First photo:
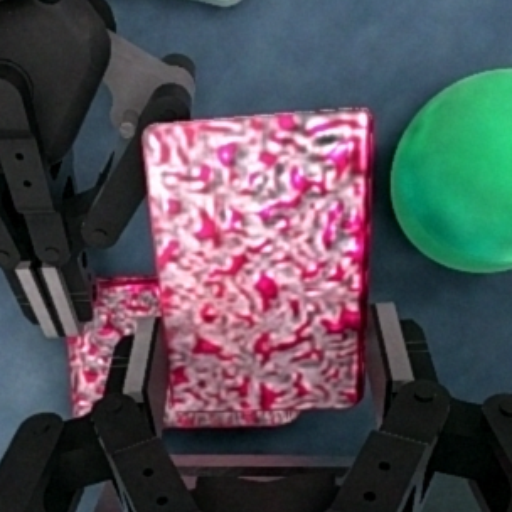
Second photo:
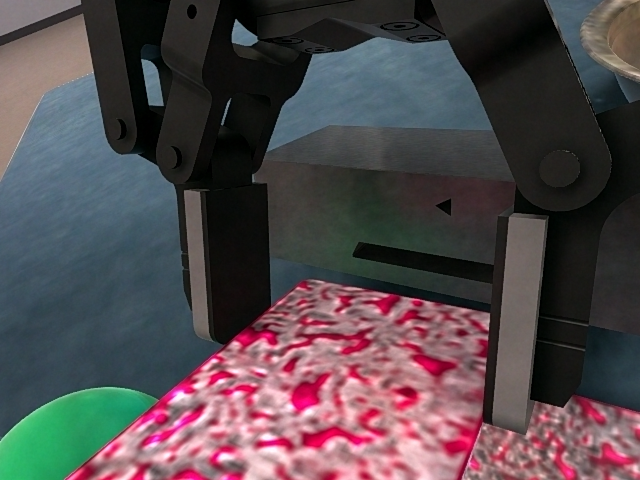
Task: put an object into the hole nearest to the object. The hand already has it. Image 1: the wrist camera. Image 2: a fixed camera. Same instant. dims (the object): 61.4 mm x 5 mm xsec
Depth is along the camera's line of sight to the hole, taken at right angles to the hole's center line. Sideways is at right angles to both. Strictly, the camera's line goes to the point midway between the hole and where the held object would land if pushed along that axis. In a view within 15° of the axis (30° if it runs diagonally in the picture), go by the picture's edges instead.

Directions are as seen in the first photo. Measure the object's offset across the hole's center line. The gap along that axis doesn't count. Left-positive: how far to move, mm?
4.3 mm
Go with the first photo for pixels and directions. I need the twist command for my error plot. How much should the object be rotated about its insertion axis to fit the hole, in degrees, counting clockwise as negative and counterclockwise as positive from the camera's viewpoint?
-2°
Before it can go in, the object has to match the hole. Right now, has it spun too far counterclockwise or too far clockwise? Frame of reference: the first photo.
counterclockwise
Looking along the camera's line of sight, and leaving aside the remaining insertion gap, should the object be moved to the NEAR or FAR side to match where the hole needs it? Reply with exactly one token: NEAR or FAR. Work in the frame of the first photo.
FAR
